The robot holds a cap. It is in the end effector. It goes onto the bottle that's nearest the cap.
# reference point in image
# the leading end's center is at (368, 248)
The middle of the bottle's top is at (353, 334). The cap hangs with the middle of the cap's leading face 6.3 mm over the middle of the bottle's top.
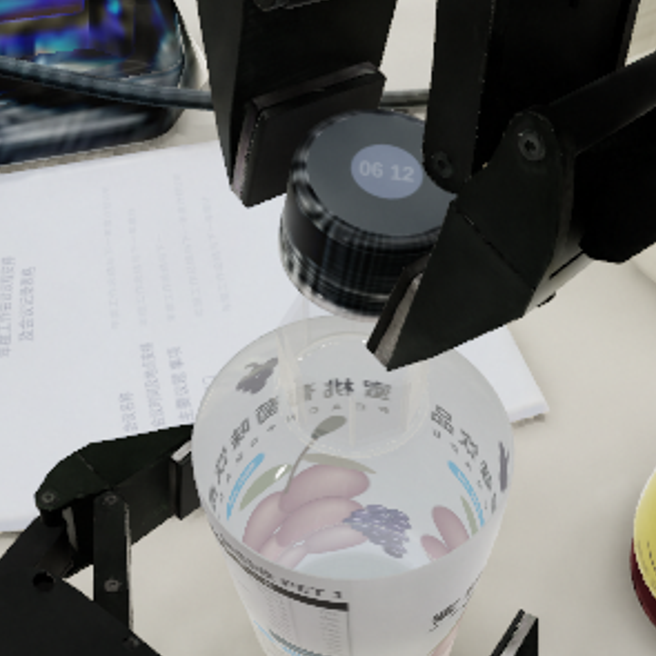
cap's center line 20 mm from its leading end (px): (386, 172)
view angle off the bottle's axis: 36°
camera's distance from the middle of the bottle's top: 14.0 cm
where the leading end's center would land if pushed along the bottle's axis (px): (367, 271)
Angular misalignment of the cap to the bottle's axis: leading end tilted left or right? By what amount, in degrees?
left, 6°
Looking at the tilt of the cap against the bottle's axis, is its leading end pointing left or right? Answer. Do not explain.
left
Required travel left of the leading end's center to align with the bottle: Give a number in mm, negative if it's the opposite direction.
2.3
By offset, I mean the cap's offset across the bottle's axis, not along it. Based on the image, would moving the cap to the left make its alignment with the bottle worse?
No
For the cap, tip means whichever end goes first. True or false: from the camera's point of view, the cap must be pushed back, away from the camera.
False
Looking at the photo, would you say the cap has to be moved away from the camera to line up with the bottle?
No
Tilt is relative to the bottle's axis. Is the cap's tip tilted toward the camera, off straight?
No.
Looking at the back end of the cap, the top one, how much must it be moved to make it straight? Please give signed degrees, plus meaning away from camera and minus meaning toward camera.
+5°
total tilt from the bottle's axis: 8°
